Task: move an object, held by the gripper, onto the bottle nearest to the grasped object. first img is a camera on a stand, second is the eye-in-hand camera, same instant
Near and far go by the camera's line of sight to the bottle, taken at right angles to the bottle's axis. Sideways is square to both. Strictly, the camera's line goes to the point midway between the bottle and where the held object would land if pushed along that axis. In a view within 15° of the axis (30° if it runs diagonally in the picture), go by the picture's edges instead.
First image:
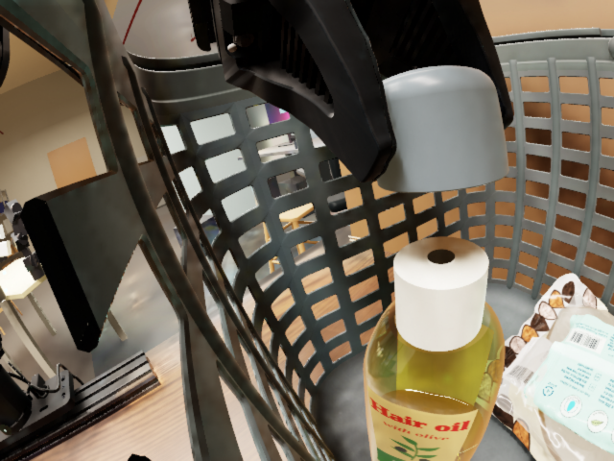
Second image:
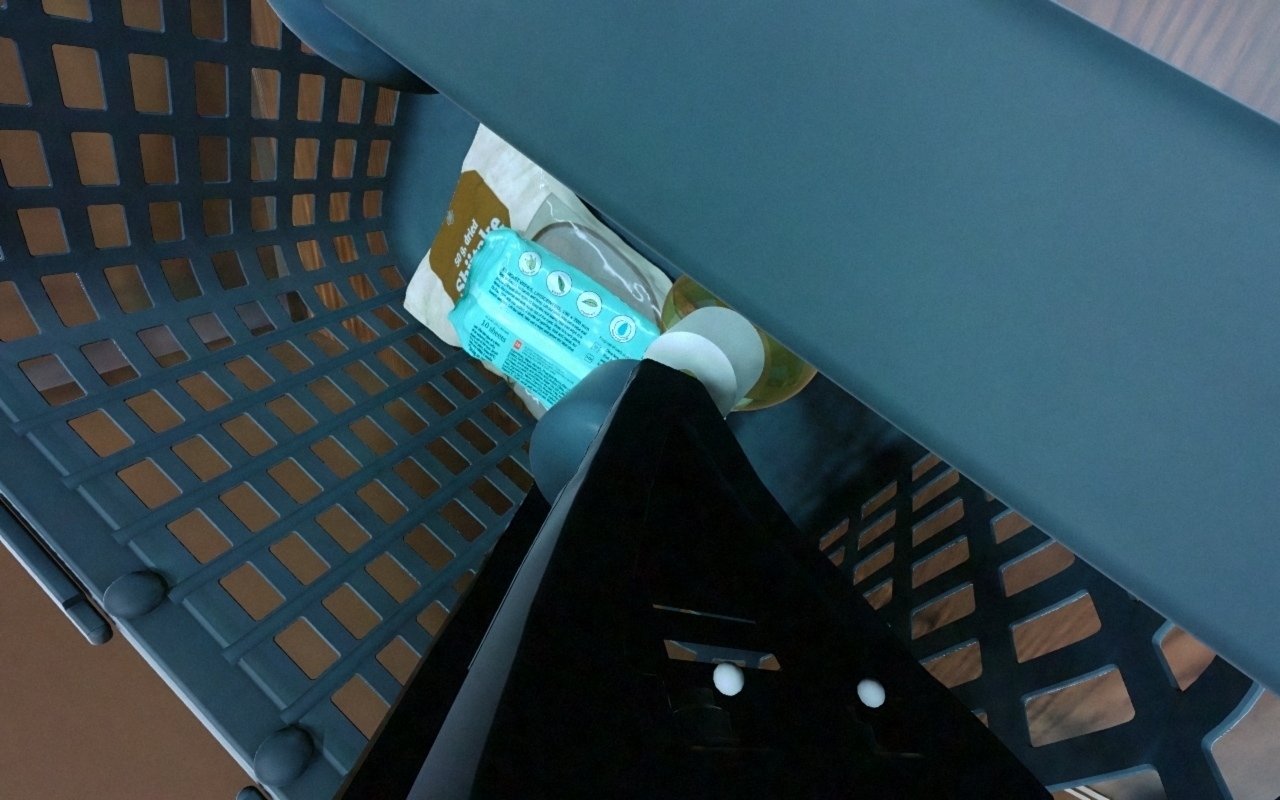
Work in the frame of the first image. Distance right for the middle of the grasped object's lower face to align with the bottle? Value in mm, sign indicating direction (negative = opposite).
-1.2
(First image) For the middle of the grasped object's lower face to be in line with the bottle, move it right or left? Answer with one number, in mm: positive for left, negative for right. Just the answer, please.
1.2
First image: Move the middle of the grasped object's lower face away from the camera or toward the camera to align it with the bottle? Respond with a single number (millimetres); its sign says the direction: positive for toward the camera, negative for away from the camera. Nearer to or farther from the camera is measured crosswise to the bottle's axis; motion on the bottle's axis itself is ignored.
1.2
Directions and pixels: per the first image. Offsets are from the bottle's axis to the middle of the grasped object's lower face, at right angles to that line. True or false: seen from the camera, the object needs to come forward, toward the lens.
True
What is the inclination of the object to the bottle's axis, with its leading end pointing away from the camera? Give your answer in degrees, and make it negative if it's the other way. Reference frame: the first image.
-3
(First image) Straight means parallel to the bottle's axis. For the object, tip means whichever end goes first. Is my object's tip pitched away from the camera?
No.
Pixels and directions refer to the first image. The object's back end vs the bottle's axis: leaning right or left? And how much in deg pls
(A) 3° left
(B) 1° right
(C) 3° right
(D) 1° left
A
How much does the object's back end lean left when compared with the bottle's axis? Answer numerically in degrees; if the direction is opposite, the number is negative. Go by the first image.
3
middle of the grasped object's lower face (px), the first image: (443, 174)
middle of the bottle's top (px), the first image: (441, 256)
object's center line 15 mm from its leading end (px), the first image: (433, 114)
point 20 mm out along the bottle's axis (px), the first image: (439, 186)
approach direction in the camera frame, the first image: [0.22, 0.90, 0.38]
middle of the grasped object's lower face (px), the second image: (640, 425)
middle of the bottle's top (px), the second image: (685, 383)
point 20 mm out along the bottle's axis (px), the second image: (649, 415)
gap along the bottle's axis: 22.8 mm
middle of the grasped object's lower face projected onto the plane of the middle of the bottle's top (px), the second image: (681, 387)
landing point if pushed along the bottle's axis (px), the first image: (445, 254)
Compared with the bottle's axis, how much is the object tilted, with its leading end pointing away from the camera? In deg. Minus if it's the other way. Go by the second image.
0
